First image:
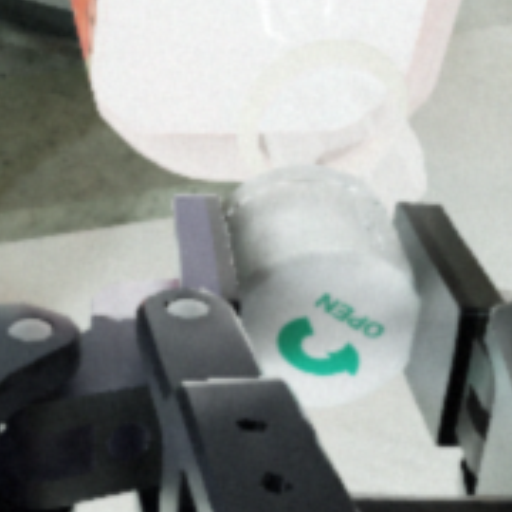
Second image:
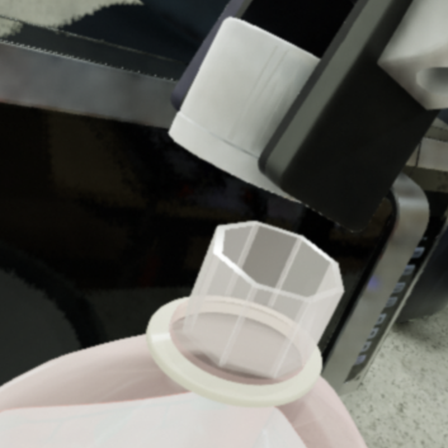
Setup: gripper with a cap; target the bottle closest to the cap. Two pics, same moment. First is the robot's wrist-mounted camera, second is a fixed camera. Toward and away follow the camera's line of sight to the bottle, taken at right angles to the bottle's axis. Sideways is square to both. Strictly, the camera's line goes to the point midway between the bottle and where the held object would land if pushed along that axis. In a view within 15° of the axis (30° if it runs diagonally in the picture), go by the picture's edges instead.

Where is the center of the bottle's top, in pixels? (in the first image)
(357, 190)

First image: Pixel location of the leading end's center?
(296, 246)

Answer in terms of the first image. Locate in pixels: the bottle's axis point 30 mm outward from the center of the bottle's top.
(414, 317)

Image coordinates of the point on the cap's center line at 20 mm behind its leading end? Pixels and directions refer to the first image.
(313, 321)

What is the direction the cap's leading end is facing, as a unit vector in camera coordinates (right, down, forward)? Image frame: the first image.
[-0.01, -0.53, 0.85]

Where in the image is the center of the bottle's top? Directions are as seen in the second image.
(281, 258)

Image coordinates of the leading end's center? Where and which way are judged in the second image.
(254, 175)

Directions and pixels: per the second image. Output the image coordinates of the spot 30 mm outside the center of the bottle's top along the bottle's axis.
(349, 106)

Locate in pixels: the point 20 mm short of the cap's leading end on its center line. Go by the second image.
(301, 74)

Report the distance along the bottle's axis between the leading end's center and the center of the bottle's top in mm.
10 mm

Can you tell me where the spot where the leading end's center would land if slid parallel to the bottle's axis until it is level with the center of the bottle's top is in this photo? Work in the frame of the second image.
(236, 218)

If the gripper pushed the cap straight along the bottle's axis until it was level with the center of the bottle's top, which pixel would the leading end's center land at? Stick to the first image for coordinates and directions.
(282, 208)

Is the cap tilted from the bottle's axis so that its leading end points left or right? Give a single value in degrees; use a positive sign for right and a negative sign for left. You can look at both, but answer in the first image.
3

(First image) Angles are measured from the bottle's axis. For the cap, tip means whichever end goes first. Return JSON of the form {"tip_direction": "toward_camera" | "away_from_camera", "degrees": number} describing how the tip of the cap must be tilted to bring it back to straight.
{"tip_direction": "toward_camera", "degrees": 11}

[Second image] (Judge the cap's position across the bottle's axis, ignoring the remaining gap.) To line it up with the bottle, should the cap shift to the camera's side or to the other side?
the camera's side

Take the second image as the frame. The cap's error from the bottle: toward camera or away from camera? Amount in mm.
Away from camera, 8 mm.
